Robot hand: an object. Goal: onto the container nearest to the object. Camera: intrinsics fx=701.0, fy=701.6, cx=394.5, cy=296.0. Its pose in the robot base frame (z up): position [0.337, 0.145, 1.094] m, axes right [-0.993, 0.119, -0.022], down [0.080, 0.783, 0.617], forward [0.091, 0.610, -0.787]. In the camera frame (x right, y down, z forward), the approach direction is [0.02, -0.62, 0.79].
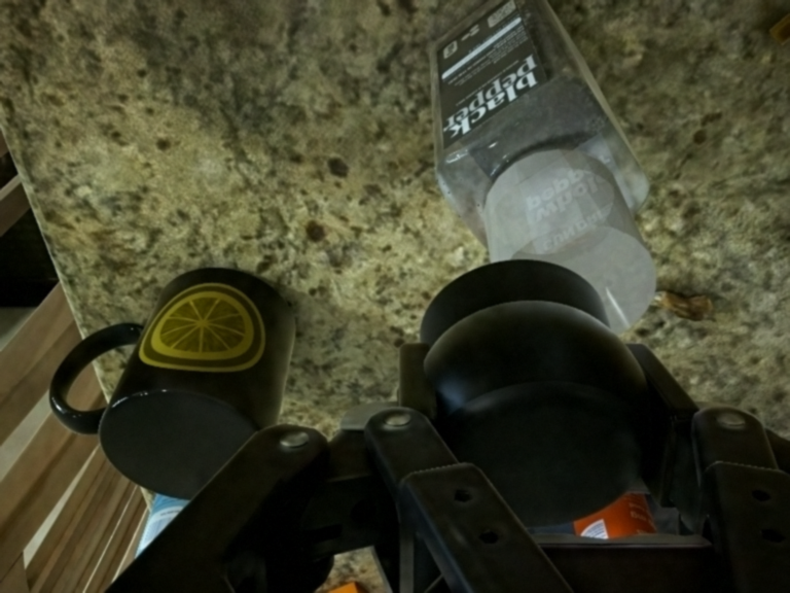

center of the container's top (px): [575, 291]
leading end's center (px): [512, 335]
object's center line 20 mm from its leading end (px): [523, 391]
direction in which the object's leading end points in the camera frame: [0.01, -0.61, 0.79]
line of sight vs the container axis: 39°
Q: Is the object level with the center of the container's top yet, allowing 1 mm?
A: no
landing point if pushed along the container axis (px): [507, 306]
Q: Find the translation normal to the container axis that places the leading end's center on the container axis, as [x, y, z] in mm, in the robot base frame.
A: [-17.8, -3.2, 0.0]
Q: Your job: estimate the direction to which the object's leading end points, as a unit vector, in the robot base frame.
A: [0.02, 0.00, -1.00]
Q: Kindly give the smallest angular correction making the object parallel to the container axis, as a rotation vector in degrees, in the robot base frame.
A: [0, 1, 0]
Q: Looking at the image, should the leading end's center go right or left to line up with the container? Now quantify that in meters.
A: 0.0180 m right
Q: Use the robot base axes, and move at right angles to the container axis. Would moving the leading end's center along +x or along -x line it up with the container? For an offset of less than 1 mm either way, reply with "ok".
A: -x
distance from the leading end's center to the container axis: 0.0180 m
